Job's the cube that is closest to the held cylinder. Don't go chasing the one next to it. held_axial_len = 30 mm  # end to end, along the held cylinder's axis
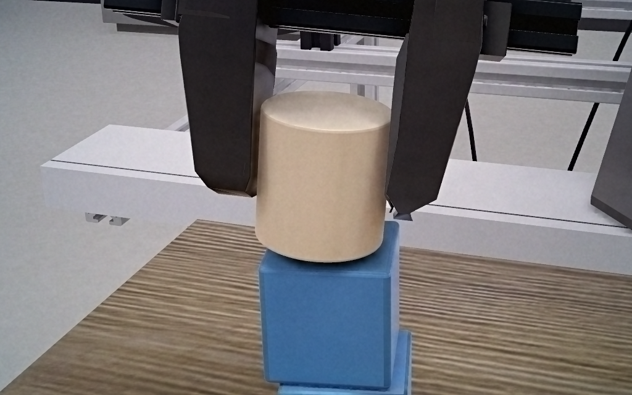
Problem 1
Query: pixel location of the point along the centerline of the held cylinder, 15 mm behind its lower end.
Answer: (323, 173)
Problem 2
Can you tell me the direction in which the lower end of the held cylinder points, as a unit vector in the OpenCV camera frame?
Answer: [-0.06, 0.93, 0.37]
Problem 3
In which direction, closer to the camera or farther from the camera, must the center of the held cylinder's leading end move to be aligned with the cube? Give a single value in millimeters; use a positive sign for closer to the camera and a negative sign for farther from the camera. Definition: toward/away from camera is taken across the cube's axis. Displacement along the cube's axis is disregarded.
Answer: -2.5
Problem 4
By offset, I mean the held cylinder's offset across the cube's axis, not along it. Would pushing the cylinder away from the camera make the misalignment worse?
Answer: No
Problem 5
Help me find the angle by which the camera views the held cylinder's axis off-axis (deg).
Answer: 66
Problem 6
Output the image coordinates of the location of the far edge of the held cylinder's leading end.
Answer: (318, 210)
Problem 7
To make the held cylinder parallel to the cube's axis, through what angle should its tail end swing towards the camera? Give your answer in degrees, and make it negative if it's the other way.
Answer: 1
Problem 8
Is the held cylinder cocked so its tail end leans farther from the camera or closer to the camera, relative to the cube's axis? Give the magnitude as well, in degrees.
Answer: 1° farther
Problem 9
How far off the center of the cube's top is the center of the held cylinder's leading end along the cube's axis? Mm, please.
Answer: 3.0 mm
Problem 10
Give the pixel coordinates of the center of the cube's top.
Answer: (331, 242)
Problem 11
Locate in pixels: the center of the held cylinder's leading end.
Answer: (318, 235)
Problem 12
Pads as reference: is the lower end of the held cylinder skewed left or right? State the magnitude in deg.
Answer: 0°
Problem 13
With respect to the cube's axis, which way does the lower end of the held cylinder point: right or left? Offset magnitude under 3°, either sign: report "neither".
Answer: left
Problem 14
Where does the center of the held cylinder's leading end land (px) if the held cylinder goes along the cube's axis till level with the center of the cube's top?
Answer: (319, 247)
